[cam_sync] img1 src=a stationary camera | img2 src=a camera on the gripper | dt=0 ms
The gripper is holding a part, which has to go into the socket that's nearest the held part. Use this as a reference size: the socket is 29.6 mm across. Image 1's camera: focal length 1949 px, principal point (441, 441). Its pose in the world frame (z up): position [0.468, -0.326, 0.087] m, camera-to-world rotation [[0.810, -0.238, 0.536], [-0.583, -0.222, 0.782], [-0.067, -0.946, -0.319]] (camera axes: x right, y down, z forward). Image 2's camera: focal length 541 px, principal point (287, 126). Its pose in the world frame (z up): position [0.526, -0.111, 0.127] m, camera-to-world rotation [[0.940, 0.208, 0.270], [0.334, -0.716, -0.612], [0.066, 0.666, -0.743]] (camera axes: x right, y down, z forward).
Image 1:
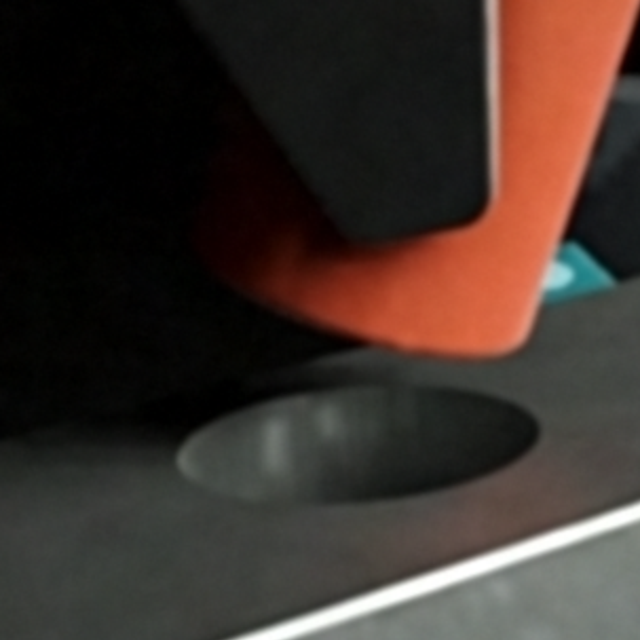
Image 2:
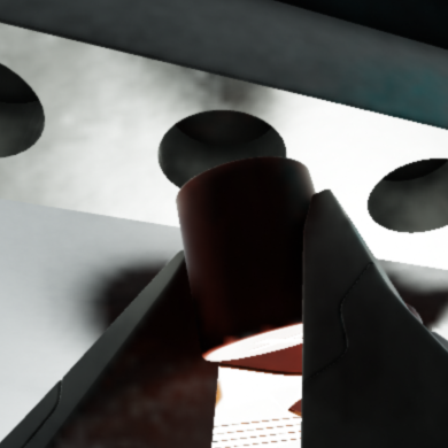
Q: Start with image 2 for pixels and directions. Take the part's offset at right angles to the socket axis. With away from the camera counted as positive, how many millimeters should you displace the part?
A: 3.0 mm
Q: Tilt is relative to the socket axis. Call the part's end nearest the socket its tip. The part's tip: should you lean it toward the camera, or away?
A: away
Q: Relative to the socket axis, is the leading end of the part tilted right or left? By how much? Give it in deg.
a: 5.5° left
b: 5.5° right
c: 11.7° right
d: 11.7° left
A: d
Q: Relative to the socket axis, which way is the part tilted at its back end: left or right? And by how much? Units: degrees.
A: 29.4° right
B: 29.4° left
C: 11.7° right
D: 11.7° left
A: C
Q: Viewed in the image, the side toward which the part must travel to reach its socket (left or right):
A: Left
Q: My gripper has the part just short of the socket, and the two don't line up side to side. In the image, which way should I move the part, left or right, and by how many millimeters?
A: Left, 4.6 mm
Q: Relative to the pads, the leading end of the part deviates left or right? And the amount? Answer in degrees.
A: 0.9° right
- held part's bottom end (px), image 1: (358, 289)
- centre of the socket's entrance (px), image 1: (359, 440)
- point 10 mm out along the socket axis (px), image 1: (349, 321)
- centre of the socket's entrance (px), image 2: (222, 158)
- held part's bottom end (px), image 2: (243, 185)
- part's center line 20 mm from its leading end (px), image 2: (263, 277)
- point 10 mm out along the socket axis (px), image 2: (221, 190)
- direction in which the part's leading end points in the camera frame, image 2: [-0.24, -0.85, 0.46]
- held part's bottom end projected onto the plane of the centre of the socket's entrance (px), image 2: (243, 149)
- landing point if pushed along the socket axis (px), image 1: (369, 419)
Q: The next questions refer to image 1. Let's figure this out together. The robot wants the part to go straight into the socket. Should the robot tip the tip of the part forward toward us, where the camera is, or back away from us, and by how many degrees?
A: Forward toward us, 3.8 degrees.
